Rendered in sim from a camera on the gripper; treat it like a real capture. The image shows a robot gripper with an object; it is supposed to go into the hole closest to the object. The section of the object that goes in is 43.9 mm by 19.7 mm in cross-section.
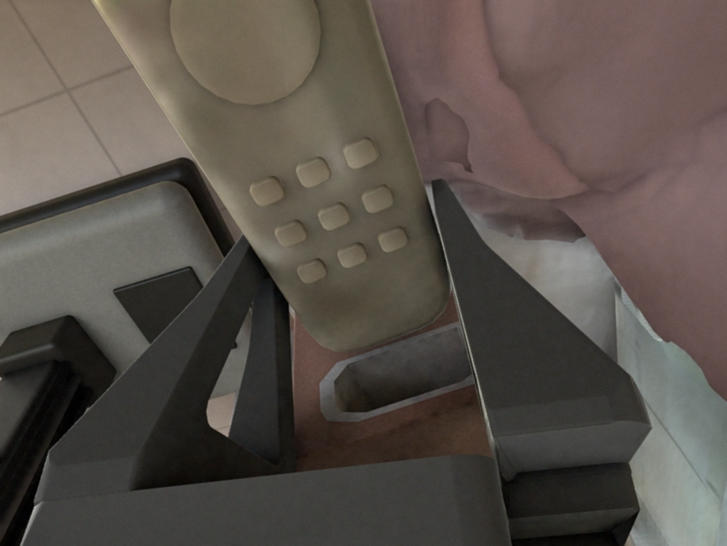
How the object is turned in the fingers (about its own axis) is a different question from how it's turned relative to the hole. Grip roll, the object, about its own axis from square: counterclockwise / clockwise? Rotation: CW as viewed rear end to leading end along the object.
counterclockwise

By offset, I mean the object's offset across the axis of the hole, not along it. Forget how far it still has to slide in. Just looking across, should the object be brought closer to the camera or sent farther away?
closer

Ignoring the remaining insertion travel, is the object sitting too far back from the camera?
Yes.

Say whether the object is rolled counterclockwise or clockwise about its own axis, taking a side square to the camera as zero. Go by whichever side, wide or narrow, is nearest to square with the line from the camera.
clockwise

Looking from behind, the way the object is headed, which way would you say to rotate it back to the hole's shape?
Clockwise.

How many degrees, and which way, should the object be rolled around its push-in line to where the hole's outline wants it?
2° clockwise.

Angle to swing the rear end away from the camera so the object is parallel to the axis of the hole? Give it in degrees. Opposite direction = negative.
5

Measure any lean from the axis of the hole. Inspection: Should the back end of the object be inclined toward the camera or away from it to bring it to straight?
The back end should be inclined 5° away from the camera.

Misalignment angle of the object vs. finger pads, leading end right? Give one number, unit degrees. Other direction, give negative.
5

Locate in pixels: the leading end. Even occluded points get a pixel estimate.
(390, 327)

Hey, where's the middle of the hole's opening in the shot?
(407, 369)

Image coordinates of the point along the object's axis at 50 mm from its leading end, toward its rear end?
(327, 190)

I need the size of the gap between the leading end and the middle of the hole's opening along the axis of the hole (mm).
8 mm

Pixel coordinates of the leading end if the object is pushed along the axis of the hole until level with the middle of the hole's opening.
(398, 345)

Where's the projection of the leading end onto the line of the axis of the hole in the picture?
(398, 351)

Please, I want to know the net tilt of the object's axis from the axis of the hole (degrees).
5 deg
